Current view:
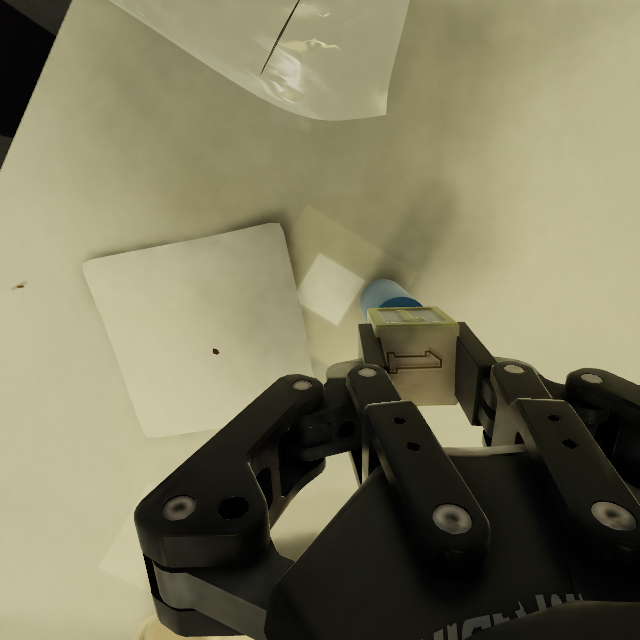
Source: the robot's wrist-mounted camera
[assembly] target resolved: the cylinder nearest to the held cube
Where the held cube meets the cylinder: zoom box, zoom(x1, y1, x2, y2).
zoom(330, 260, 480, 410)
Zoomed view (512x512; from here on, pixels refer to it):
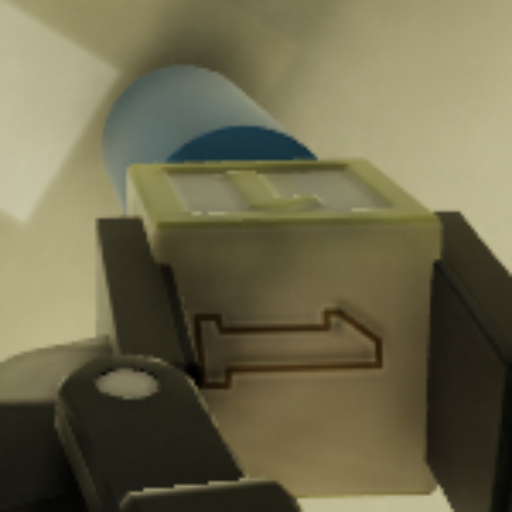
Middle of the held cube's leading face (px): [248, 281]
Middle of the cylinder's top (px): [240, 224]
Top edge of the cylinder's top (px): [245, 125]
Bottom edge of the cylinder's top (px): [236, 320]
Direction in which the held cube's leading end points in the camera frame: [0.01, -0.21, 0.98]
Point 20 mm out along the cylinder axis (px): [269, 262]
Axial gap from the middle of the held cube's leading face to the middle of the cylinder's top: 3.36 cm
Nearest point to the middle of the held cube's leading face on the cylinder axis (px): [292, 293]
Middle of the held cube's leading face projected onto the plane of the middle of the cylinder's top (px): [203, 214]
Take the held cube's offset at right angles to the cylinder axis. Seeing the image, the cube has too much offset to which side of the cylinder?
The left
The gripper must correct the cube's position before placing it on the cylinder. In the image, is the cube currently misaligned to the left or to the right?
To the left
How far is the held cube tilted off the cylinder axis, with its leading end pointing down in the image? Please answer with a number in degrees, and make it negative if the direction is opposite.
1.6
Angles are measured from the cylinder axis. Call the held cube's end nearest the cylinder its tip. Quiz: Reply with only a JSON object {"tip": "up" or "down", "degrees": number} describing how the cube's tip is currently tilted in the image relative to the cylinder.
{"tip": "down", "degrees": 1.6}
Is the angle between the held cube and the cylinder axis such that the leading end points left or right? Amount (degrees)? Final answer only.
1.0° right
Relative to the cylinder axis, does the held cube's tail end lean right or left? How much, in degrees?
1.0° left
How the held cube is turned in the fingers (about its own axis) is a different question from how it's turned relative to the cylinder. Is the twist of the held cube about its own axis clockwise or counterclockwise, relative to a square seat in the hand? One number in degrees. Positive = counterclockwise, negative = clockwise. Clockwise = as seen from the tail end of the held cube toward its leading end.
1.2
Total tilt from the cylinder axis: 1.9°
